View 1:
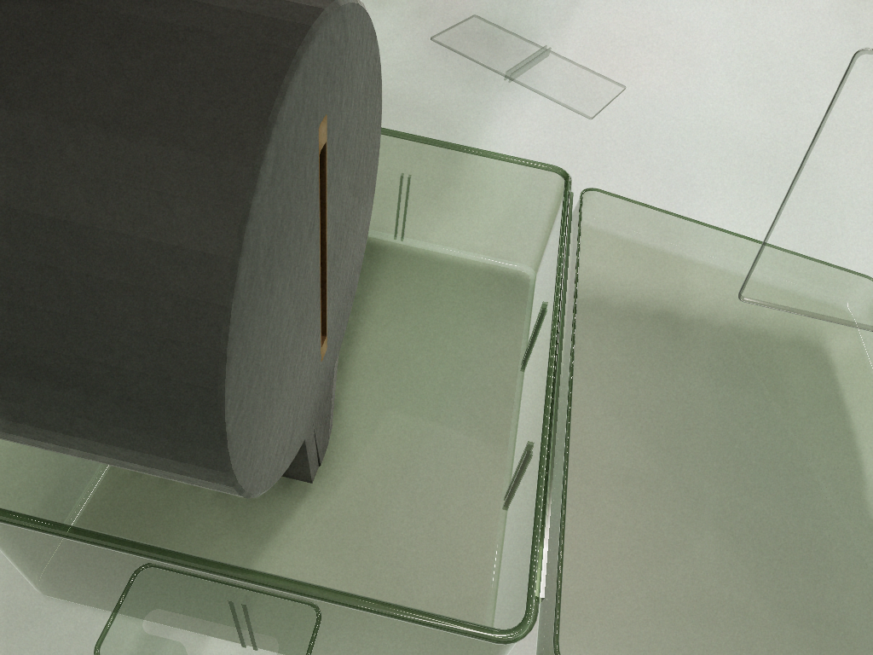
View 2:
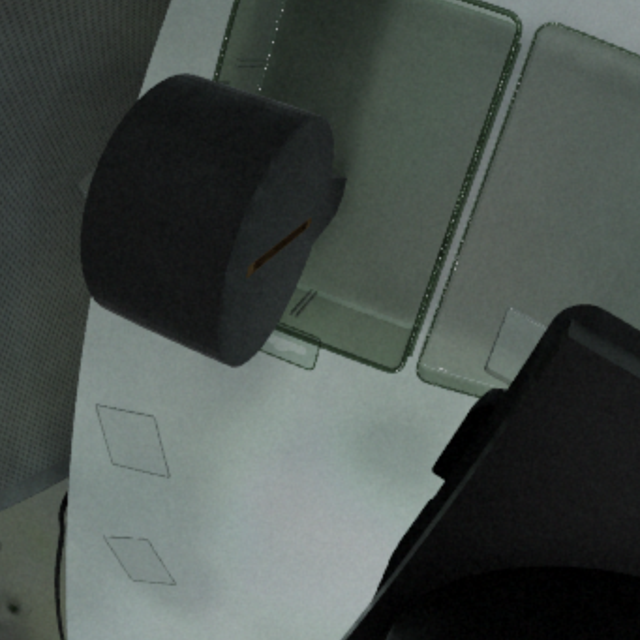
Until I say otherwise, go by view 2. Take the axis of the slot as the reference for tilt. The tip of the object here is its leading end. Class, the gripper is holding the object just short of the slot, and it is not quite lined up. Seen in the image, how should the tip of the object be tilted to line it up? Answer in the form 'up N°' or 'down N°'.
down 10°

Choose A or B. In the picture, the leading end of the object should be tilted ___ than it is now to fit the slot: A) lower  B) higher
A

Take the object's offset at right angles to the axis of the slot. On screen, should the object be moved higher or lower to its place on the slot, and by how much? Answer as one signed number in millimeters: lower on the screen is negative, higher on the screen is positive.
+3.7 mm

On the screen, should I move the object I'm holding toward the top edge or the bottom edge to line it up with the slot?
top

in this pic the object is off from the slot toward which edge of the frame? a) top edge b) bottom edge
b

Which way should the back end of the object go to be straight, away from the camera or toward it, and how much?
Away from the camera, 3 degrees.

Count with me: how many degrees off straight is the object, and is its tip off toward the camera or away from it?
3 degrees, away from the camera.

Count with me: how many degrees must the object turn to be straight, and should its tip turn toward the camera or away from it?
3 degrees, toward the camera.

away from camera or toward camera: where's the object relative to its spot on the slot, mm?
toward camera, 32.1 mm

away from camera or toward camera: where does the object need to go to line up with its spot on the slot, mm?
away from camera, 32.1 mm

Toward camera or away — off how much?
32.1 mm toward the camera.
